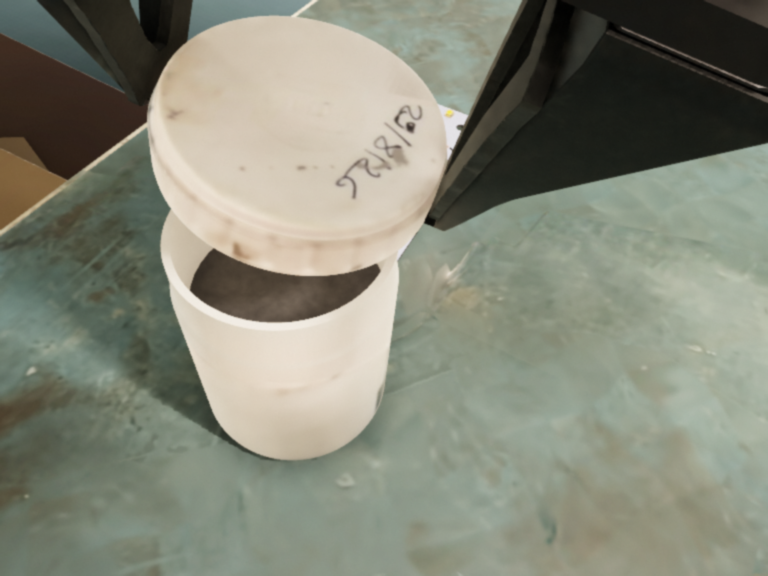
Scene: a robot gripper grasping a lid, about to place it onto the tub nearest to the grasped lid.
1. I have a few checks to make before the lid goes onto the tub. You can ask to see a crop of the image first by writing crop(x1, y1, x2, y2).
crop(0, 0, 470, 470)
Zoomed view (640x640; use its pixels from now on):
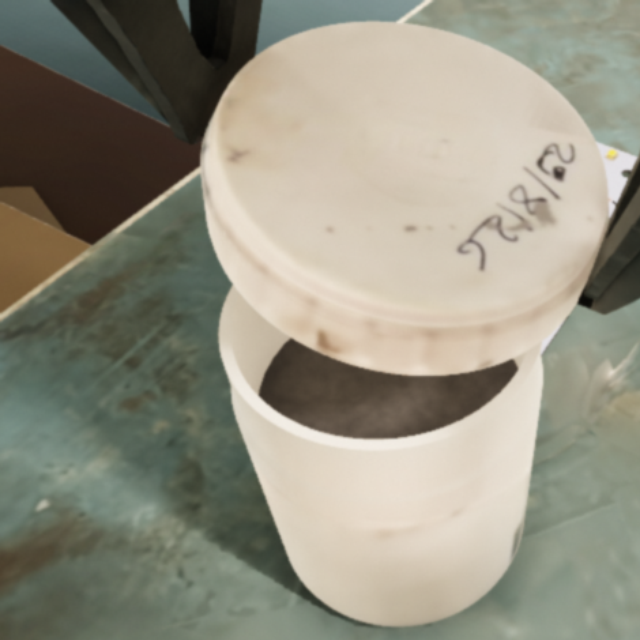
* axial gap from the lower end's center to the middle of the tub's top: 10.4 mm
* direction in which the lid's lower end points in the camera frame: [-0.24, 0.52, 0.82]
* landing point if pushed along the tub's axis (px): [410, 263]
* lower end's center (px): [407, 218]
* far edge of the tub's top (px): [376, 207]
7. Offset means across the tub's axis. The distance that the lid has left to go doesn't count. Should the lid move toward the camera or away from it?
toward
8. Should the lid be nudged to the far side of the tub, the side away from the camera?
No
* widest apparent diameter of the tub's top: 324 px
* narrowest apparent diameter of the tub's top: 238 px
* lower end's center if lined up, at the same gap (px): [379, 271]
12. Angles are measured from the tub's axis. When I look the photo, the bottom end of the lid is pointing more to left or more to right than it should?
left
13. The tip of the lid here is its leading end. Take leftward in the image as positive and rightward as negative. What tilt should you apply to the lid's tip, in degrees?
-9.9°
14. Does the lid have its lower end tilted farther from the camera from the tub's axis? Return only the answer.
yes
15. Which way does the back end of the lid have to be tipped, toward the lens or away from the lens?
Away from the lens
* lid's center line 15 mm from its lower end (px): [420, 150]
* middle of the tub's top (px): [384, 316]
